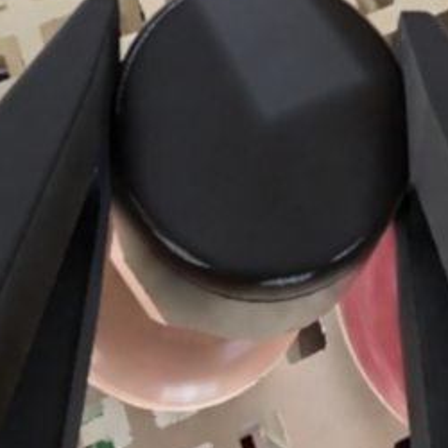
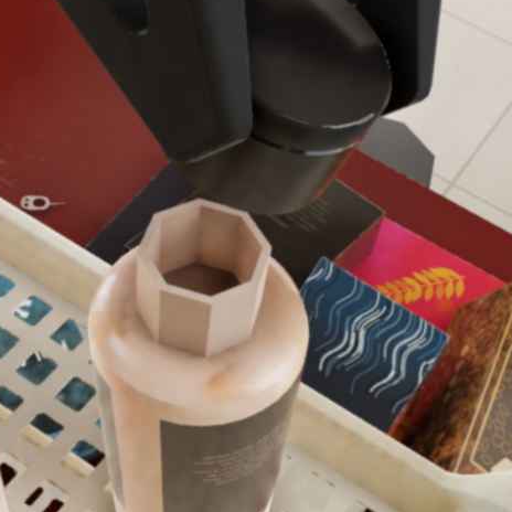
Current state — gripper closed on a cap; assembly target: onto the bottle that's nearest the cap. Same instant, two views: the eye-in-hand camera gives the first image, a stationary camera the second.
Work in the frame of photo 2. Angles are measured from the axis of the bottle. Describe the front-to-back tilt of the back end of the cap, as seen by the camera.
Leaning toward the camera
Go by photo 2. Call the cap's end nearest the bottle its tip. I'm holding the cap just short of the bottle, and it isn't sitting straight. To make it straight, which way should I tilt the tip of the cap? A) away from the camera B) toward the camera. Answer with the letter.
B
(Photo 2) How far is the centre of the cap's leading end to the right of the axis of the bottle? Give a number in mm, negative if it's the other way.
4
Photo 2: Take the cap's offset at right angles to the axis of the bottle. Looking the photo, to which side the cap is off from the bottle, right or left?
Right
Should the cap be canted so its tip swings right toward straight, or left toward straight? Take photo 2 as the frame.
Right
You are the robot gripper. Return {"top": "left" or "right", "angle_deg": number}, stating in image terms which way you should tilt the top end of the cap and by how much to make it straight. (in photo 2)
{"top": "left", "angle_deg": 16.1}
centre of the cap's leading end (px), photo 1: (245, 183)
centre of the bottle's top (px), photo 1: (213, 230)
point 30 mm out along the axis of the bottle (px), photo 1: (267, 229)
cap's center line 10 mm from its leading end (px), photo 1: (247, 150)
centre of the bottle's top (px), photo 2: (205, 249)
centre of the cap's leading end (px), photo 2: (246, 133)
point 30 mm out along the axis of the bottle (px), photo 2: (219, 113)
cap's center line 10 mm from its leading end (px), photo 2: (274, 86)
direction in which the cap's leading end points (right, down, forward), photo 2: [-0.42, 0.49, 0.77]
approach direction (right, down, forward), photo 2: [-0.15, 0.60, 0.78]
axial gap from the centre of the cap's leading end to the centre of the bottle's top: 29 mm
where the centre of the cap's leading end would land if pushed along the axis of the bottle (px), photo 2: (228, 261)
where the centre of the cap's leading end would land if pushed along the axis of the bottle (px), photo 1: (197, 193)
